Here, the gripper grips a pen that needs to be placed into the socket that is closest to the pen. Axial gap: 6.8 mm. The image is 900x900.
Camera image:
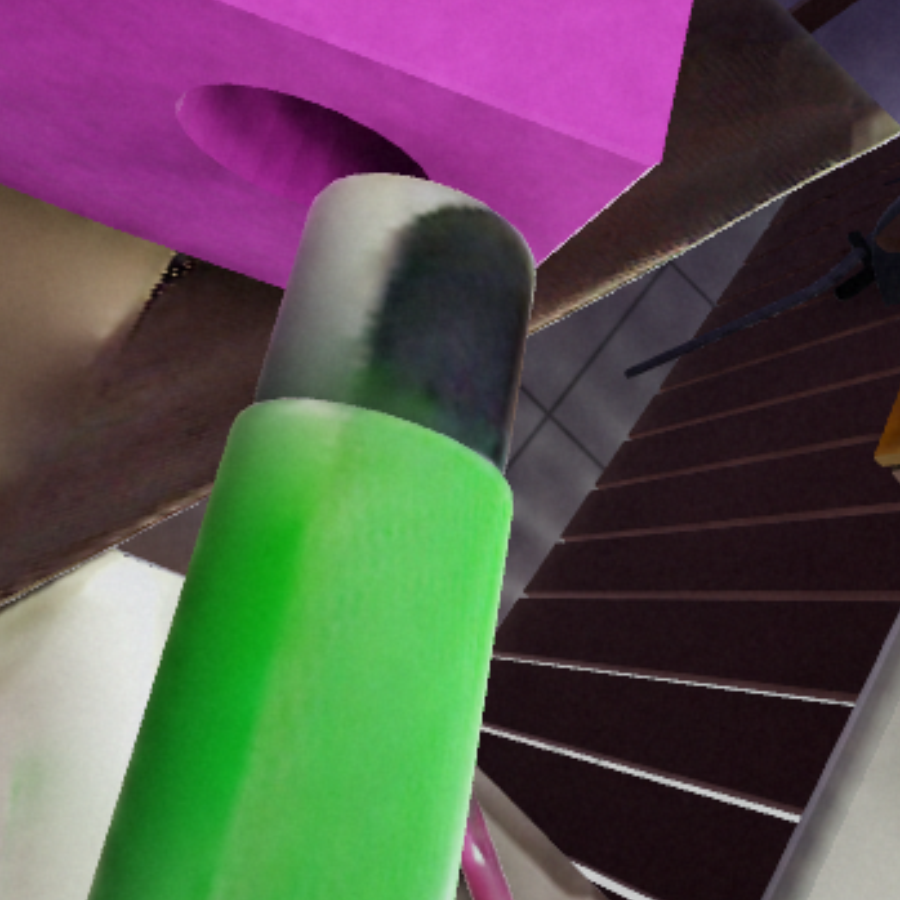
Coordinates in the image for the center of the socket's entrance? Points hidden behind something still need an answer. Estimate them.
(306,158)
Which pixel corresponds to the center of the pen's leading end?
(427,224)
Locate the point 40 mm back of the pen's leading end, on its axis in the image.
(308,755)
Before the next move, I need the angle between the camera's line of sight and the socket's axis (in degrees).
62.5°
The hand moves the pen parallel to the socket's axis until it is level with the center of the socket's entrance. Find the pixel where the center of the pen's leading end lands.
(448,153)
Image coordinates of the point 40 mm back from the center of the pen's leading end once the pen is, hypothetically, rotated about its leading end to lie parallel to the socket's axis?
(277,748)
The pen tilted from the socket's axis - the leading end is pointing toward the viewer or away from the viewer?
Away
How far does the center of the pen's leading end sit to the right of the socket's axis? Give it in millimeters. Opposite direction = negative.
11.5
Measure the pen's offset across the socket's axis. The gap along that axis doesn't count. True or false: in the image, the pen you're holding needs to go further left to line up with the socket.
True
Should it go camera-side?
No.
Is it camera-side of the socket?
Yes.
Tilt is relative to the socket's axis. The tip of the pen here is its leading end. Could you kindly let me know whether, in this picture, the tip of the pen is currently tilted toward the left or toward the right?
The tip is tilted toward the left.
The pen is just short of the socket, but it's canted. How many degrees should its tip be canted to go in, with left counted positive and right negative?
-2.1°
